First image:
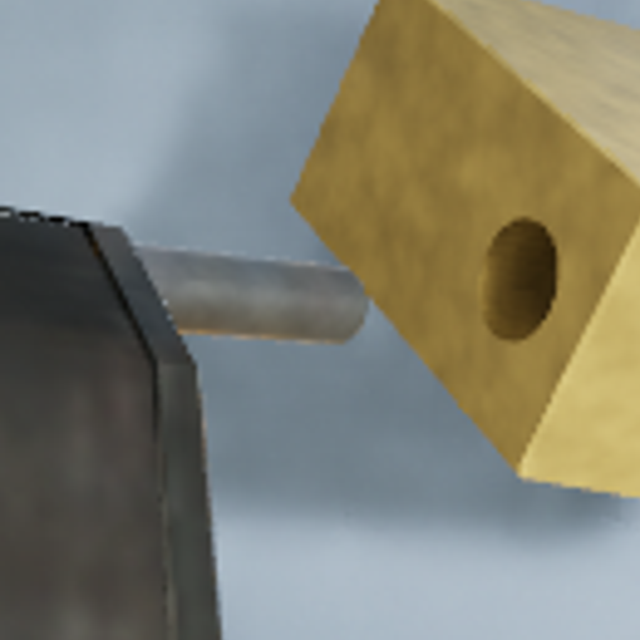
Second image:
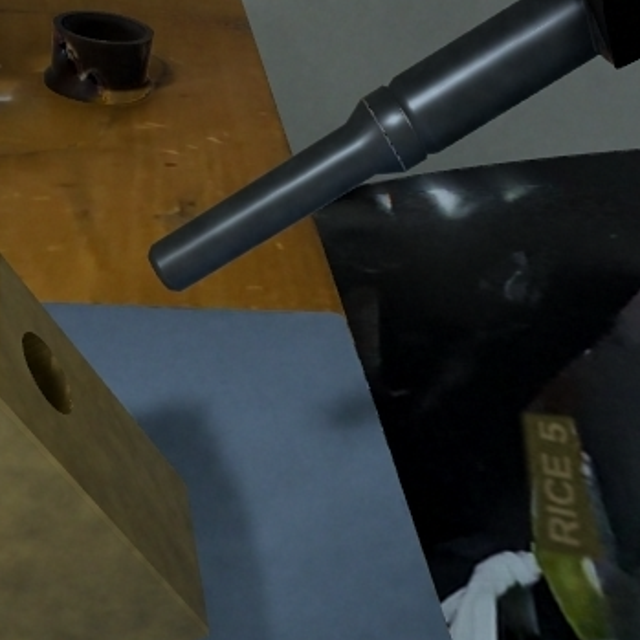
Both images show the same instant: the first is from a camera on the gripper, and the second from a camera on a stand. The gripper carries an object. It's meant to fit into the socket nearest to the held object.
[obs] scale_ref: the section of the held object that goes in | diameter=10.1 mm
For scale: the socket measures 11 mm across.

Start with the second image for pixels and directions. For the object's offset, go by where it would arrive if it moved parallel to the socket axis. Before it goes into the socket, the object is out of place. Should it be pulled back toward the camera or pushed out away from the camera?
Pulled back
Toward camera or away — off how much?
1.9 mm away from the camera.
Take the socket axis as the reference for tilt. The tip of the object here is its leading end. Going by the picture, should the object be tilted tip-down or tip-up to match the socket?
tip-up
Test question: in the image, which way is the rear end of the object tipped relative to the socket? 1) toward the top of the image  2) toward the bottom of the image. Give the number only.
1
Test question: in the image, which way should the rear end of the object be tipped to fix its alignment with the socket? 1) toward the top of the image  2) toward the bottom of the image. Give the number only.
2
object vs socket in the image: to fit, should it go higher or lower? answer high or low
low
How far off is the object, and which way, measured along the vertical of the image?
4.9 mm toward the top
